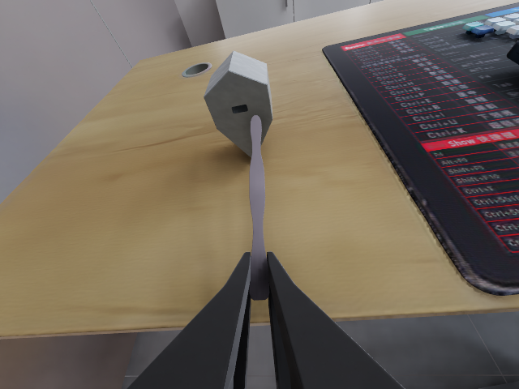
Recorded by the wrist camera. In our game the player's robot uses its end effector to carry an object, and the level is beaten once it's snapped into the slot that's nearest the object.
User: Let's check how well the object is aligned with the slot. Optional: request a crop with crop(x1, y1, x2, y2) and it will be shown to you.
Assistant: crop(190, 60, 290, 160)
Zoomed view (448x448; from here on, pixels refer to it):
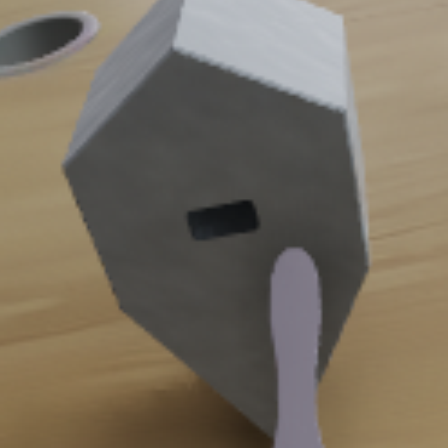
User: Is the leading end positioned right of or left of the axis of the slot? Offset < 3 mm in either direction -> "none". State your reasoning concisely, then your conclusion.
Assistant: Leading end at (293, 249), slot at (222, 220)
Gap along the axis ≈ 18.9 mm
Pushed straight in, it lands at (295, 190)
Its miss has a component of 70.2 px right
Scale that way ≈ 5.59 px/mm
Offset = 70.2 / 5.59 = 12.6 mm
Final answer: Right
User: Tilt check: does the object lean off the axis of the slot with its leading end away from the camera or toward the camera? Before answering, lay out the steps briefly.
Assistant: If it were straight, the object would be seen about 31° from end-on
It's seen about 42° from end-on
Its back end leans 42 - 31 = 11° away from the camera, so its leading end points toward the camera
Final answer: Toward
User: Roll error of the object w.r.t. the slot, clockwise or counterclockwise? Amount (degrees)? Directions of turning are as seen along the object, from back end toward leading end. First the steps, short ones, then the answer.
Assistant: Across its leading end, its midline runs from (279, 249) to (308, 248)
Matched to the slot, that would run from (279, 251) to (307, 246)
So it's rolled about 9° clockwise
Final answer: Clockwise, 9 degrees
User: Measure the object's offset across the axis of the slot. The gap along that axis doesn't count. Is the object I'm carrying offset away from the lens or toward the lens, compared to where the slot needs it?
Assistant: It's offset toward the lens.
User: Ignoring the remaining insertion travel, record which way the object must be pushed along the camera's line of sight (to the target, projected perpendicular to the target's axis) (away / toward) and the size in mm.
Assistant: Away, 7.3 mm
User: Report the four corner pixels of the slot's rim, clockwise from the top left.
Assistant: (184, 212), (253, 198), (260, 229), (193, 242)
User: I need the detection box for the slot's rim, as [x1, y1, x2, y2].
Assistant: [184, 198, 260, 242]
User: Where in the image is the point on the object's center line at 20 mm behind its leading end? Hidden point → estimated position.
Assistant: (295, 343)
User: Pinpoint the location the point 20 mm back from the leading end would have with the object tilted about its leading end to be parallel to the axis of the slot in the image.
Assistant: (291, 322)
